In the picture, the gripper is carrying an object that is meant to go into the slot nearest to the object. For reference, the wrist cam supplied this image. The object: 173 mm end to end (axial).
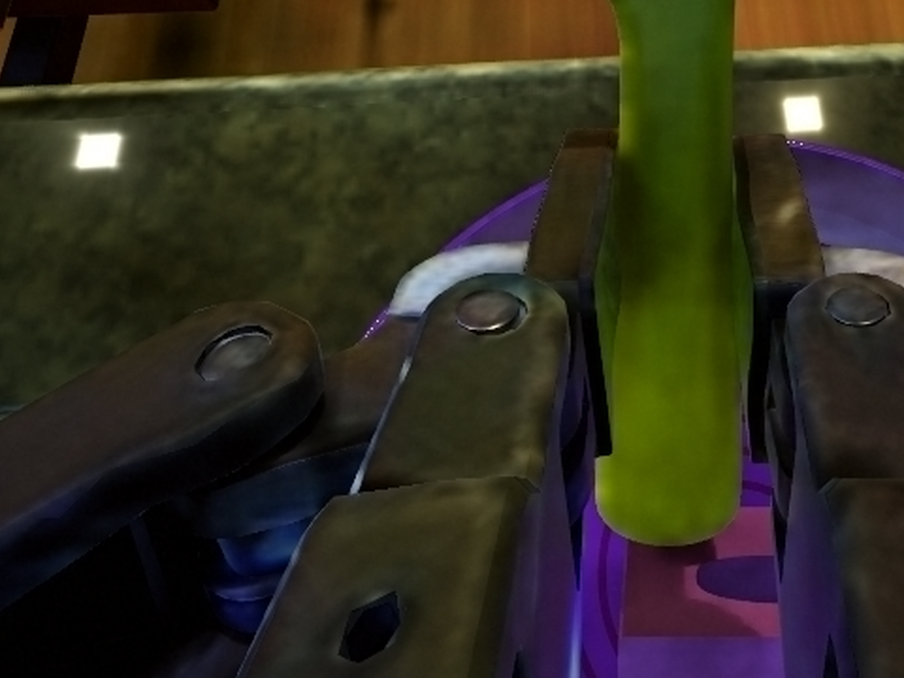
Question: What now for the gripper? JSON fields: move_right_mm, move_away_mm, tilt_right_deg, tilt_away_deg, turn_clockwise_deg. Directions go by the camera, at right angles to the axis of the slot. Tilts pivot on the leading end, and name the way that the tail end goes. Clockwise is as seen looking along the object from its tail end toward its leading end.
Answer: {"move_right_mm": 17.7, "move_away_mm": -2.4, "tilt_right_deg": -1, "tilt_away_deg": 20, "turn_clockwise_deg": 0}

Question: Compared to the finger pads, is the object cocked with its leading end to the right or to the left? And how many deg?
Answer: Left, 2°

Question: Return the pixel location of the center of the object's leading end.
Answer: (667, 537)

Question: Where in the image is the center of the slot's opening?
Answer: (774, 578)

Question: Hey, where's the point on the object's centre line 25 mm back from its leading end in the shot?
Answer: (670, 431)

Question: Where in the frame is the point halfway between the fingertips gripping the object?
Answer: (670, 199)

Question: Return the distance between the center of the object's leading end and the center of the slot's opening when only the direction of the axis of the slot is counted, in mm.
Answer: 4 mm

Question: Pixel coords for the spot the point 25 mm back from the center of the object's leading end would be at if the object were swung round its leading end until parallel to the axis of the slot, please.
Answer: (672, 395)

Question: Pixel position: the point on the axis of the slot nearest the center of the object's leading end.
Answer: (775, 554)

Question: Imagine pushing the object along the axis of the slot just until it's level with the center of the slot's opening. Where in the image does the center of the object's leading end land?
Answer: (667, 561)
